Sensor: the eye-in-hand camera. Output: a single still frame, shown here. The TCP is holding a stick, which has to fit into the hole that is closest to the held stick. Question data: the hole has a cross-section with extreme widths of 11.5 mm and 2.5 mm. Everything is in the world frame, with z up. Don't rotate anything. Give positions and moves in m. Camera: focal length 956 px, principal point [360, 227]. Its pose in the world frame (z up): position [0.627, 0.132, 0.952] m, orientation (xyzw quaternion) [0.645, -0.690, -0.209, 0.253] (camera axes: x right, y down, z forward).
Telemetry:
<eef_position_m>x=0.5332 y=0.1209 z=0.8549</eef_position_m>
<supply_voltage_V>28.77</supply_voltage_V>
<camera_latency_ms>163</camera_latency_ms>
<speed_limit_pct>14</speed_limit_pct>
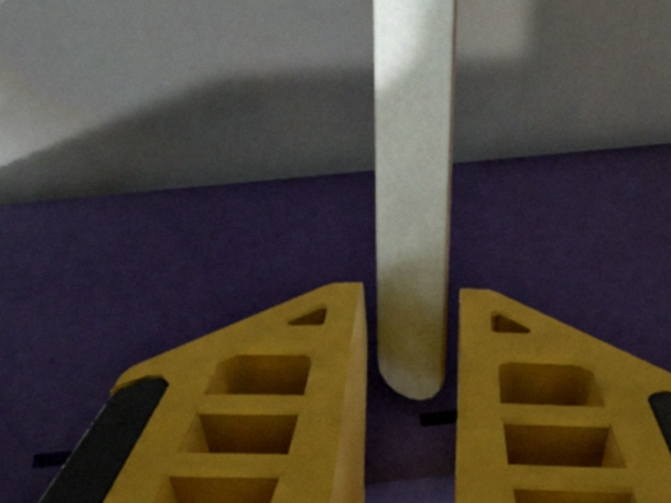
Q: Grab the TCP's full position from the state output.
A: x=0.5332 y=0.1209 z=0.8549

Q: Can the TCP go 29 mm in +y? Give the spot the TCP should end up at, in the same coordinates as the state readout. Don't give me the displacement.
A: x=0.5332 y=0.1499 z=0.8549

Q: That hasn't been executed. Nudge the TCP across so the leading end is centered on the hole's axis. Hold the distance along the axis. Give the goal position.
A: x=0.5332 y=0.1139 z=0.8562

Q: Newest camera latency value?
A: 163 ms
